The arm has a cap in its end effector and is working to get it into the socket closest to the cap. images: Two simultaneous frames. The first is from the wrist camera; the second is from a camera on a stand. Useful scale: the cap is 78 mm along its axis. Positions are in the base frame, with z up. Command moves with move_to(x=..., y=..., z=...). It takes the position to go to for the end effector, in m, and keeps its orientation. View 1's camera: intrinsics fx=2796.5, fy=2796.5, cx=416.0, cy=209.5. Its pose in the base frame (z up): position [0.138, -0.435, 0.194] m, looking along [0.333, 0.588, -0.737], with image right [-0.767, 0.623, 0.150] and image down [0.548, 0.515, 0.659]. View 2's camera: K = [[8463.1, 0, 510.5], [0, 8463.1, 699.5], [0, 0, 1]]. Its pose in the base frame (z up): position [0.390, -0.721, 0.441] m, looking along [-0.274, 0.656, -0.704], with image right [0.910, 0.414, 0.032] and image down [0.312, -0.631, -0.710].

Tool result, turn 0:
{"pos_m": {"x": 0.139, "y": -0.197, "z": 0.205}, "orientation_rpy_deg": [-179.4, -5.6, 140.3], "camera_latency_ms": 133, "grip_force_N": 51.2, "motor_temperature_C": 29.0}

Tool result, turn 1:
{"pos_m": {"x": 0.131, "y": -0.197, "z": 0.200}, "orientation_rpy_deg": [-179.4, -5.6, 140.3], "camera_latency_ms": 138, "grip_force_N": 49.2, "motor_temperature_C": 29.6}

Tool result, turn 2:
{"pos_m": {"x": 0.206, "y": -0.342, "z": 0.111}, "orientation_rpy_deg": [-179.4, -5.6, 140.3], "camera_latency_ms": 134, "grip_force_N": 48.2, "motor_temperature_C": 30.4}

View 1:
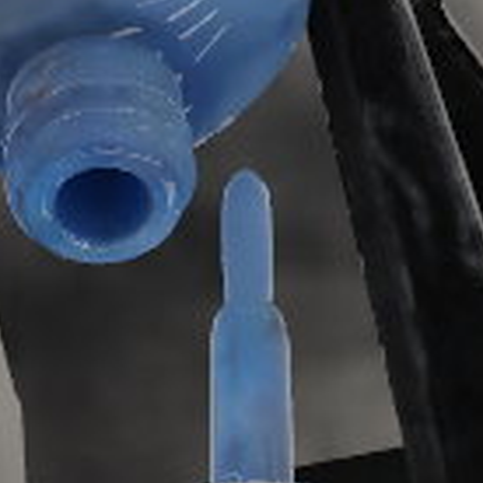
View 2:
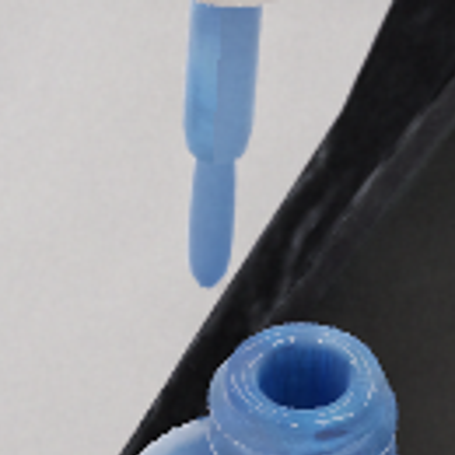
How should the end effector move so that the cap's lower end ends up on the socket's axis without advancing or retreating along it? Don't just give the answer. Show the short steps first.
Now at {"x": 0.206, "y": -0.342, "z": 0.111}
Move by {"x": 0.009, "y": -0.004, "z": 0.000}
x: 0.206 + 0.009 = 0.215
y: -0.342 - 0.004 = -0.346
z: 0.111 + 0.000 = 0.111
Answer: move_to(x=0.215, y=-0.346, z=0.111)
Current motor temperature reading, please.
30.4 C
